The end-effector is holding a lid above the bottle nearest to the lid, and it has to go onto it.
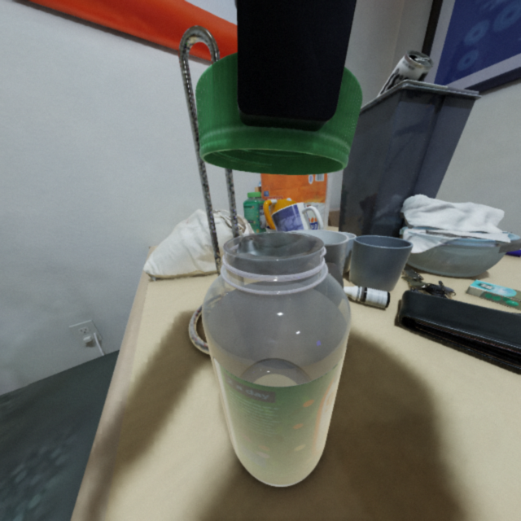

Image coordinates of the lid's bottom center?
[272, 166]
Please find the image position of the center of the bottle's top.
[272, 241]
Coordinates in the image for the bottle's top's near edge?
[272, 259]
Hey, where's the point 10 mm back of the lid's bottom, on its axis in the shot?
[274, 138]
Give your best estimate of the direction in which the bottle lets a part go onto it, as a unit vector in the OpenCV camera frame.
[0.05, 0.93, 0.38]
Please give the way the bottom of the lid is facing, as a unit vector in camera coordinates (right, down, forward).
[-0.06, 0.92, 0.40]
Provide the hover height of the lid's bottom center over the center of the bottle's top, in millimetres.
32.9
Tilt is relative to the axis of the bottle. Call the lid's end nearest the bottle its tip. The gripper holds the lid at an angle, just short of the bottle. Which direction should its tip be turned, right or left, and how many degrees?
Right, 6 degrees
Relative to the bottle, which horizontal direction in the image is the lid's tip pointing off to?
Left
